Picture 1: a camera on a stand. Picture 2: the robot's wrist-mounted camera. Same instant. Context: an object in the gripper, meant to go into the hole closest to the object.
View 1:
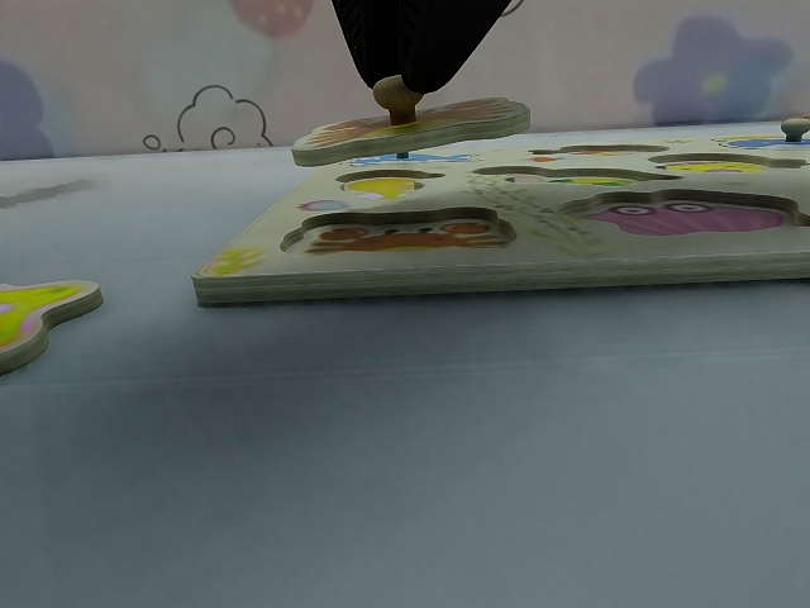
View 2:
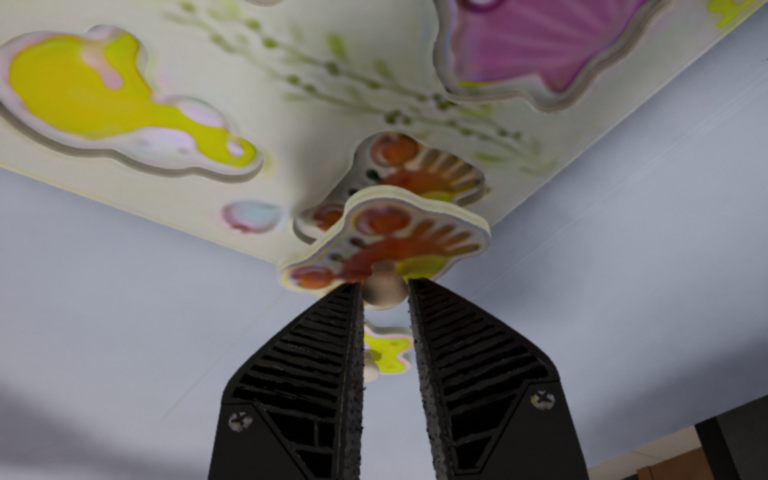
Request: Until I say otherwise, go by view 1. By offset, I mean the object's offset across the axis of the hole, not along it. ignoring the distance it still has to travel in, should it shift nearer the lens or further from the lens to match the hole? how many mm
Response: nearer the lens, 6.7 mm
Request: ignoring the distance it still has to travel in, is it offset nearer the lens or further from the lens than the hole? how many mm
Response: further from the lens, 6.7 mm
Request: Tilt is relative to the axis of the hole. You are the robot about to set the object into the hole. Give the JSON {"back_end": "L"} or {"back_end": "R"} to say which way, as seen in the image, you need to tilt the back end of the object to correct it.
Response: {"back_end": "R"}
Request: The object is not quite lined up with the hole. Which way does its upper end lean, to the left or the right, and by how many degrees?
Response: To the left, 6°
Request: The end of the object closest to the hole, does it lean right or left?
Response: It leans right.
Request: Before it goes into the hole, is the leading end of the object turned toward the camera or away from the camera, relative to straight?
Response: away
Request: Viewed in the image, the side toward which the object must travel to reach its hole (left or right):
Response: Left
